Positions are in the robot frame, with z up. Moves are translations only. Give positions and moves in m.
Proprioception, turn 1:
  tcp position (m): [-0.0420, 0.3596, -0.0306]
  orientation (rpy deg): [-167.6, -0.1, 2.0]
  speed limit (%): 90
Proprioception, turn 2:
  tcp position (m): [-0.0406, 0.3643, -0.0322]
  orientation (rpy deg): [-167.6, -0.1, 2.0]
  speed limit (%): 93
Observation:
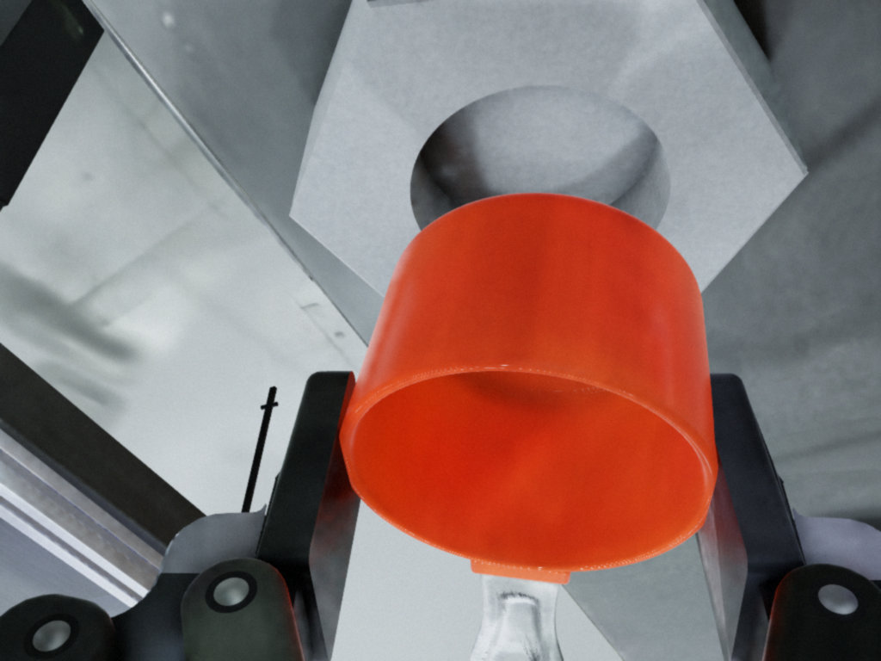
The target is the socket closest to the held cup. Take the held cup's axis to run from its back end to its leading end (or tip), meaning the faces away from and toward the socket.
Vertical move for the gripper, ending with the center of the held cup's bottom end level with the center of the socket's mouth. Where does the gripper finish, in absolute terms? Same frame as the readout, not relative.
[-0.0406, 0.3643, -0.0758]
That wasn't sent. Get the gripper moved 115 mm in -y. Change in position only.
[0.0000, -0.1150, 0.0000]
